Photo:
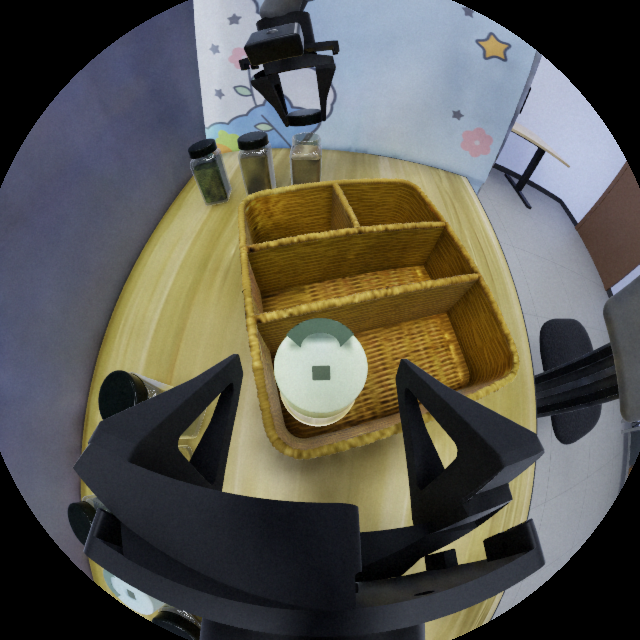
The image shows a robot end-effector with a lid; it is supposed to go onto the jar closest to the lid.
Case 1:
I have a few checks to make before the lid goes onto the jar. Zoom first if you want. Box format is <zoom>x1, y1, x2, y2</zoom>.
<zoom>270, 80, 370, 180</zoom>
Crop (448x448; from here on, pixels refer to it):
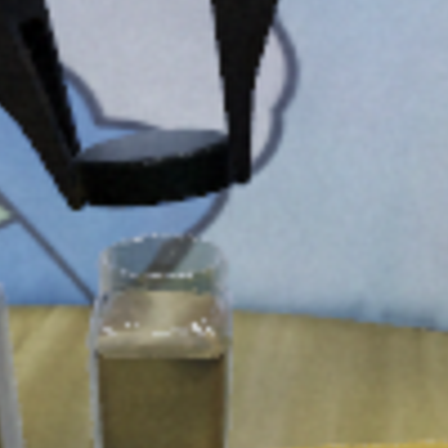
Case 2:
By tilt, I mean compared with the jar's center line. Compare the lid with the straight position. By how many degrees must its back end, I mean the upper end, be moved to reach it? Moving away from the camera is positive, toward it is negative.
-4°
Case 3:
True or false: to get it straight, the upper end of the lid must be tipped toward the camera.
True
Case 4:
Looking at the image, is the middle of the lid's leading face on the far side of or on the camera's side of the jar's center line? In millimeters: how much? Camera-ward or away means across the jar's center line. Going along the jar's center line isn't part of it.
Can't tell exactly from this view: probably between 18 mm to the camera's side and 2 mm to the camera's side. I'd look again from closer, or from another side.
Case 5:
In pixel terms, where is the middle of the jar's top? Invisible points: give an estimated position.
[161, 254]
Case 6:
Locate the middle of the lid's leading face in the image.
[158, 186]
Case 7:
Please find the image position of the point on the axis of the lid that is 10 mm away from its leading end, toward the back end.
[153, 154]
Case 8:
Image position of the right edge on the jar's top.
[227, 253]
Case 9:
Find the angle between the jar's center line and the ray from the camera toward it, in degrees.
68
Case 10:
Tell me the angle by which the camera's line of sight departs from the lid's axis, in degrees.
76
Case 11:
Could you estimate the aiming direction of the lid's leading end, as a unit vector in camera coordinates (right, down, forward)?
[0.10, 0.46, 0.88]
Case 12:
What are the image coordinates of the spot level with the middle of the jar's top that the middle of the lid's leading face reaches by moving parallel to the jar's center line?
[159, 262]
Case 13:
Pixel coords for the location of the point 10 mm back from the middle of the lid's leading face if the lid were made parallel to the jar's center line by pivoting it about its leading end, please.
[157, 154]
